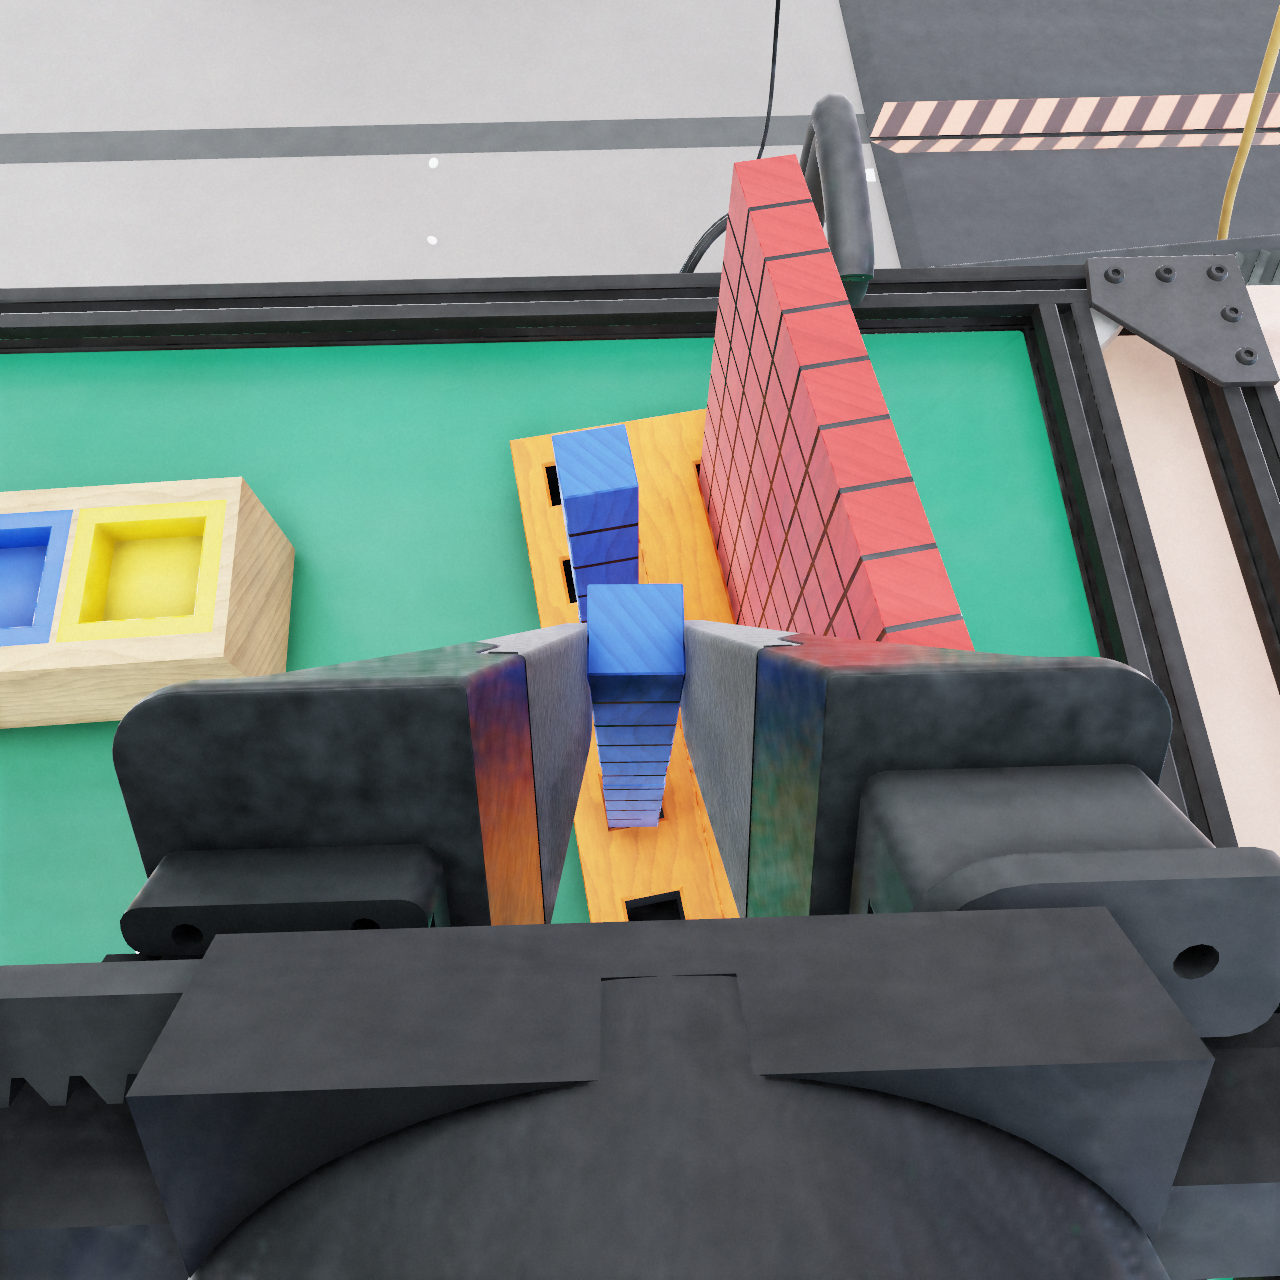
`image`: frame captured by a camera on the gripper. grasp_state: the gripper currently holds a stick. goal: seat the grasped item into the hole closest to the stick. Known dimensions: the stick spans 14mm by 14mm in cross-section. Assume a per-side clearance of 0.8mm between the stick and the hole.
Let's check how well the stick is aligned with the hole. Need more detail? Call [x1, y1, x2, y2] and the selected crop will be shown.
[550, 760, 700, 910]
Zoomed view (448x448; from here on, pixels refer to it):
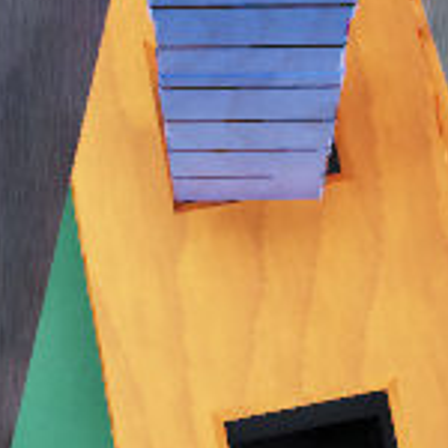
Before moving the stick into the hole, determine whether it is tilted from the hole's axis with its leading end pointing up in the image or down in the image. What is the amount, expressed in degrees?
up, 2°
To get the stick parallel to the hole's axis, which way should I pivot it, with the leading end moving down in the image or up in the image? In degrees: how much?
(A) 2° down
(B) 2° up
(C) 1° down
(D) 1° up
A
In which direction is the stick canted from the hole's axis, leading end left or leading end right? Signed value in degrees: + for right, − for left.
-1
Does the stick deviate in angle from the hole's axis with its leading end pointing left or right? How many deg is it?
left, 1°
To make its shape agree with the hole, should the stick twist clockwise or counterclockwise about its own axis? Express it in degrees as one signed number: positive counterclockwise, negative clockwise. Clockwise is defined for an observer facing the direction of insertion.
10
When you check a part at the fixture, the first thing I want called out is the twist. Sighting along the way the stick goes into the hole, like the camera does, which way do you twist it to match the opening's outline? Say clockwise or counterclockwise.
counterclockwise
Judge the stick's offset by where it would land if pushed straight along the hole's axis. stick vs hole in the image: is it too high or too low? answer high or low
low
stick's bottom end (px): (247, 127)
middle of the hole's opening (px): (247, 107)
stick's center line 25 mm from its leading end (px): (248, 76)
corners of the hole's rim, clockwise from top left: (149, 42), (313, 10), (347, 174), (179, 207)
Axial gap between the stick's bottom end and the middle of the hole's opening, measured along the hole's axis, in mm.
Unclear from nearly end-on: about 0 to 16 mm. A look from the side would help.
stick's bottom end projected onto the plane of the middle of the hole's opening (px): (247, 129)
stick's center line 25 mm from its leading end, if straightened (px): (245, 64)
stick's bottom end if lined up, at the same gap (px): (247, 105)
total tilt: 2°
